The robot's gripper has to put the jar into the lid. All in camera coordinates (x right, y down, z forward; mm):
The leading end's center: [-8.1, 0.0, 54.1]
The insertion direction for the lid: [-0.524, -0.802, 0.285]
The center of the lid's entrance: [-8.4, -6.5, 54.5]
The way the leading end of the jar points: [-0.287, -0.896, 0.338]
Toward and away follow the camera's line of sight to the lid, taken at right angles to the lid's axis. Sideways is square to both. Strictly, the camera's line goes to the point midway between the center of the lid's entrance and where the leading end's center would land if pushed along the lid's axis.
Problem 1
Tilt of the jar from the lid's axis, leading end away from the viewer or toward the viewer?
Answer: away
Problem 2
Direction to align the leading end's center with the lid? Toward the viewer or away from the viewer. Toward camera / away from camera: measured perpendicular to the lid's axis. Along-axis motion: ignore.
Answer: toward
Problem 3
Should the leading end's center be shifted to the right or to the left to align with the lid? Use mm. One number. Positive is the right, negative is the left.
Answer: 3.2
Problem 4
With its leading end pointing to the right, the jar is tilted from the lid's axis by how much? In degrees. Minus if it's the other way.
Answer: 15
